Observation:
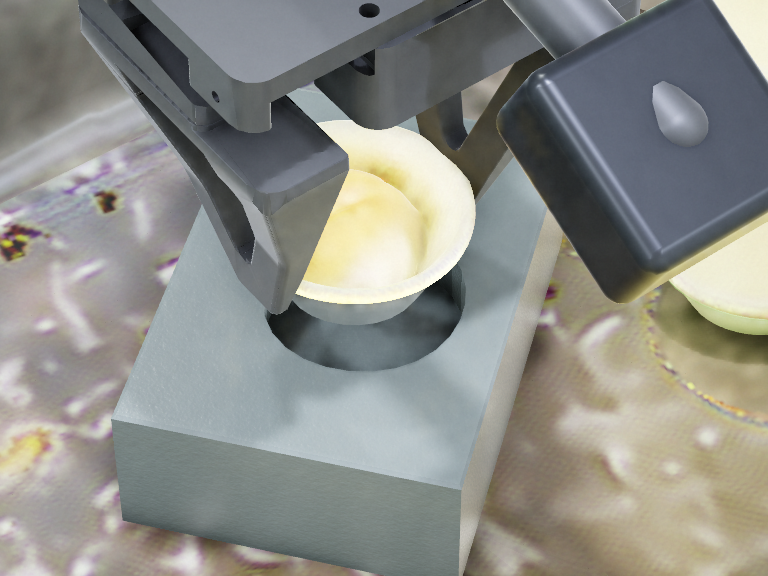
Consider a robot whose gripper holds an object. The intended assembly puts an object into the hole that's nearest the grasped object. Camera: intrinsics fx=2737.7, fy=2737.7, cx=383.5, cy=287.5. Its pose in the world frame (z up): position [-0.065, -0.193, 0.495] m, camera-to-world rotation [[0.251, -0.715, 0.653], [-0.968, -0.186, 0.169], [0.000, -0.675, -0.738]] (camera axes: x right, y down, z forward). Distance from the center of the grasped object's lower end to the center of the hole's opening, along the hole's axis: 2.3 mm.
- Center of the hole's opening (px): (363, 293)
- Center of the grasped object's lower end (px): (353, 273)
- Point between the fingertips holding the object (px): (359, 242)
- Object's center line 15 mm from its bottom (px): (353, 227)
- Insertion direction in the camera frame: [0.00, 0.67, 0.74]
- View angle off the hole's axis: 42°
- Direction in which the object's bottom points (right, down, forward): [-0.02, 0.66, 0.75]
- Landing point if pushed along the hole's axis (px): (353, 279)

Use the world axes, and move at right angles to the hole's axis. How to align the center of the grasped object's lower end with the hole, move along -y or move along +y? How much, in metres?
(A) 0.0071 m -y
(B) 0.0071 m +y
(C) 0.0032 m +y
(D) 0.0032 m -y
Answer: D

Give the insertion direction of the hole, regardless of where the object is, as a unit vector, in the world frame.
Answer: [0.00, 0.00, -1.00]

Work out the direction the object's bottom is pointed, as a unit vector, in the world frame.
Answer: [0.01, 0.02, -1.00]

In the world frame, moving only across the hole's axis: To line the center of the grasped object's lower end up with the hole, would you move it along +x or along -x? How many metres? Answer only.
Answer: -x, 0.0035 m

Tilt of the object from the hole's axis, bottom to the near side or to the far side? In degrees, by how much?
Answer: Far side, 1°

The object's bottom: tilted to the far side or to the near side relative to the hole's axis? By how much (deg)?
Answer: Far side, 1°

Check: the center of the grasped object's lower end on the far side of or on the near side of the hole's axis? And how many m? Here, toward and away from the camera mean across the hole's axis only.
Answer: Far side, 0.0042 m
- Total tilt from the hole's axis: 1°
